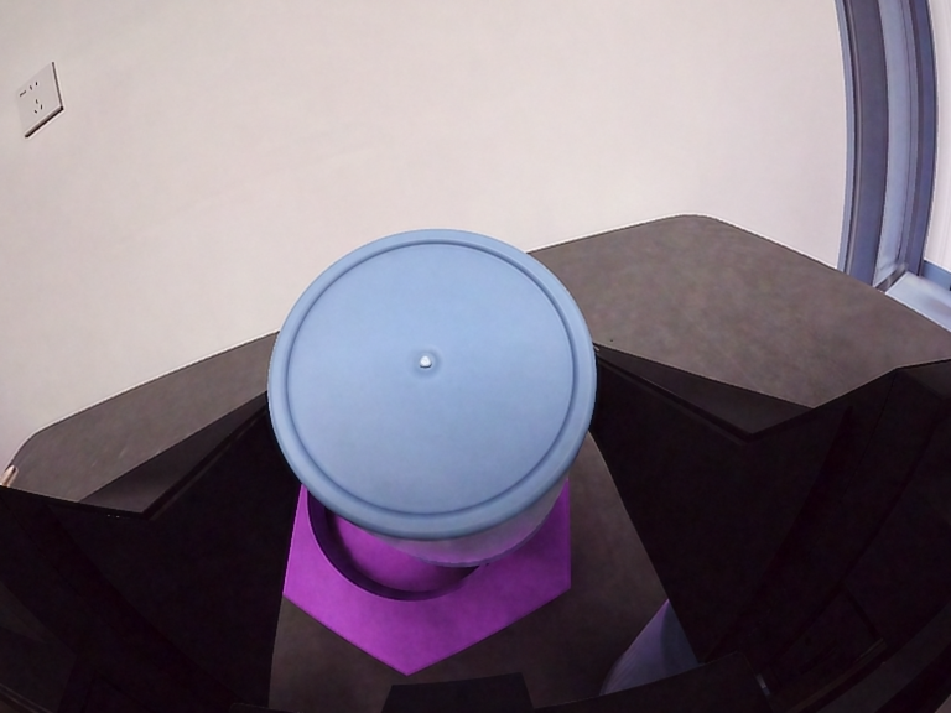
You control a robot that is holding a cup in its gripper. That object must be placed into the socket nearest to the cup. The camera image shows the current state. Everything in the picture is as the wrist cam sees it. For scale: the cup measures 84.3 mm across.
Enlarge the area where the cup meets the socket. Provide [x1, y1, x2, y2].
[250, 263, 700, 713]
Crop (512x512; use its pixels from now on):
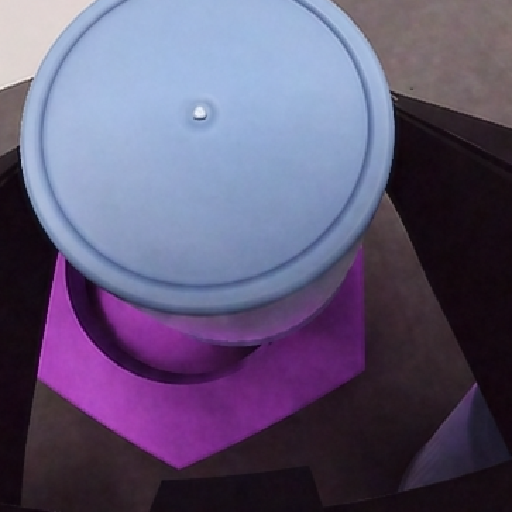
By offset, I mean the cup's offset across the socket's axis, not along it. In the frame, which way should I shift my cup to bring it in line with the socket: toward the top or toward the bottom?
bottom
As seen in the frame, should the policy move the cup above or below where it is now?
Below
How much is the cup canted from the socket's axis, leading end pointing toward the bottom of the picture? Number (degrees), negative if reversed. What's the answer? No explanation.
+3
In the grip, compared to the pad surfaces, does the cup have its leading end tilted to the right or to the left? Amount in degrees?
right, 1°
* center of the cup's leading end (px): [236, 227]
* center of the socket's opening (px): [177, 268]
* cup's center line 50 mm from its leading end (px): [226, 198]
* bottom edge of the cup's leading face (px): [235, 345]
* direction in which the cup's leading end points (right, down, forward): [0.01, 0.39, 0.92]
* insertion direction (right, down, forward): [-0.01, 0.34, 0.94]
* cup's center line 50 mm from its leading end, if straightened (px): [230, 207]
